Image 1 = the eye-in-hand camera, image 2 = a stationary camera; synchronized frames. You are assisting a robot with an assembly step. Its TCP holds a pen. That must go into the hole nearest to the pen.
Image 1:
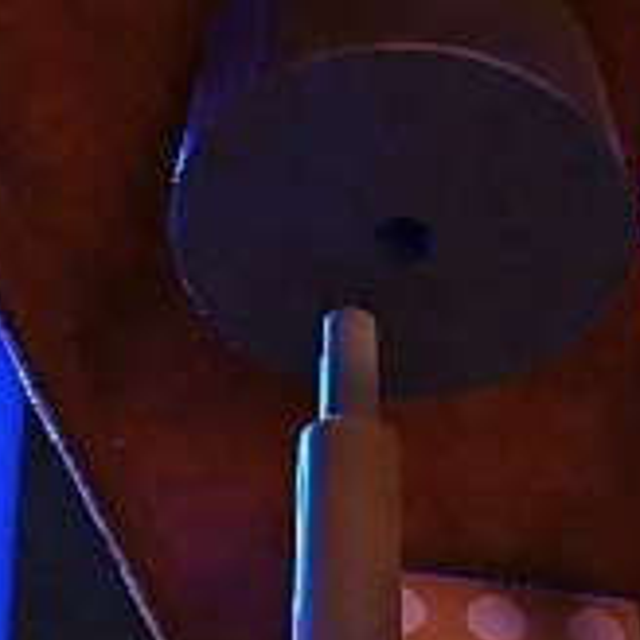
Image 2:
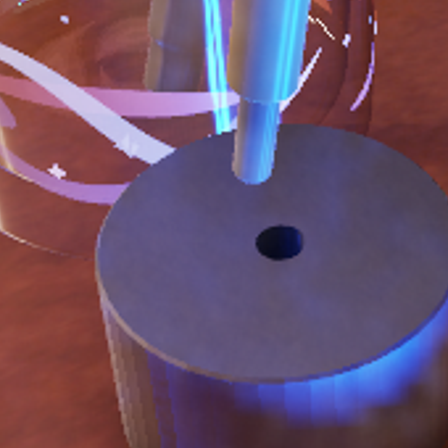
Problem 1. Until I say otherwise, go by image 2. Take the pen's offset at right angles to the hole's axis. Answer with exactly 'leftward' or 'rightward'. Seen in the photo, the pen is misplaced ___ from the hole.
leftward
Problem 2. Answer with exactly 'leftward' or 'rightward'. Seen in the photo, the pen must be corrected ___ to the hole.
rightward
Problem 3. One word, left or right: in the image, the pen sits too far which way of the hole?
left
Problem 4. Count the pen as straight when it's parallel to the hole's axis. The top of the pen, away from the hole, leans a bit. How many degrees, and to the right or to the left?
9° to the right
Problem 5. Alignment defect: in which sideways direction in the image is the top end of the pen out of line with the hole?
Right
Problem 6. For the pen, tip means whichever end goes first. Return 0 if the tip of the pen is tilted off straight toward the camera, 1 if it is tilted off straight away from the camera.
0
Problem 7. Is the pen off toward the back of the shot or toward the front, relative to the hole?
Toward the front
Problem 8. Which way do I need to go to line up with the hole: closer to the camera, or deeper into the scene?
Deeper into the scene.
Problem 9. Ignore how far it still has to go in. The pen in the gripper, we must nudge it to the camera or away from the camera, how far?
Away from the camera, 6.2 mm.
